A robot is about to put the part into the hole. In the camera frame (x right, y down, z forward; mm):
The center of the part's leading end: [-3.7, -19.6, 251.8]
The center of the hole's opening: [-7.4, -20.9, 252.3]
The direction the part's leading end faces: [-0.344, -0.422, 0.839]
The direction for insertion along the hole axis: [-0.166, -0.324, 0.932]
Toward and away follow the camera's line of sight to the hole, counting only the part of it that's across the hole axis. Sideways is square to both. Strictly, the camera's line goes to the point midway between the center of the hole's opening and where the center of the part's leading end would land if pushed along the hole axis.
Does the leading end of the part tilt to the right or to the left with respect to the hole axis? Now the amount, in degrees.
Left, 6°
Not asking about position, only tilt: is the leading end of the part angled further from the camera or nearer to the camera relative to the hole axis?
Nearer
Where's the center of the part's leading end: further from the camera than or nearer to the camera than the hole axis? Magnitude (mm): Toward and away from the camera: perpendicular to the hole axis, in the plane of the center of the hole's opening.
Further, 3 mm
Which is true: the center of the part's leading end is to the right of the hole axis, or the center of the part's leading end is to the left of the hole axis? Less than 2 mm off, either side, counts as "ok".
Right
